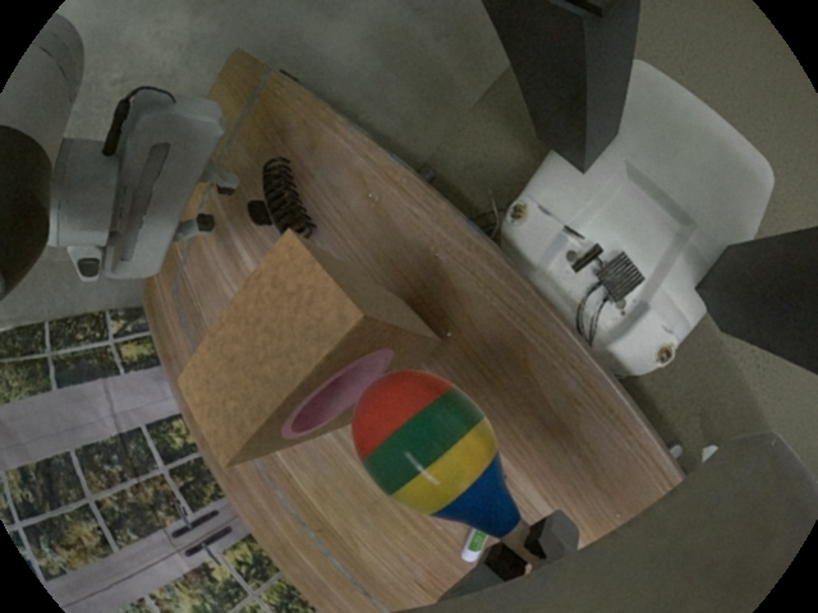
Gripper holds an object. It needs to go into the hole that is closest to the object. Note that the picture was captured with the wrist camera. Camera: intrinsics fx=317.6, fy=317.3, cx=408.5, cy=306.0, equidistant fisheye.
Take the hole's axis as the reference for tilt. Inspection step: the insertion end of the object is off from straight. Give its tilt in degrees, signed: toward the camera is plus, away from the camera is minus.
-4°
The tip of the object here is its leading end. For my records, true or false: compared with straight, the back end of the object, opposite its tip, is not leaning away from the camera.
True
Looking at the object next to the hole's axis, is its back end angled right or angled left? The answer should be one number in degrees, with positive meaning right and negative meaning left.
0
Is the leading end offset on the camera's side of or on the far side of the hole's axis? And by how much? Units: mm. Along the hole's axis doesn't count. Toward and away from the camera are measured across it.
Unclear from this view: somewhere between 20.0 mm to the camera's side and 8.0 mm to the camera's side. I'd look again from closer, or from another side.
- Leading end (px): (371, 383)
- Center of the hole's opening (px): (339, 397)
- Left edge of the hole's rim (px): (295, 432)
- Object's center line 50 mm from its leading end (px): (445, 464)
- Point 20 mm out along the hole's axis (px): (364, 426)
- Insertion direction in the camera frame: [-0.66, -0.68, 0.30]
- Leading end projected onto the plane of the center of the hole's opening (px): (360, 370)
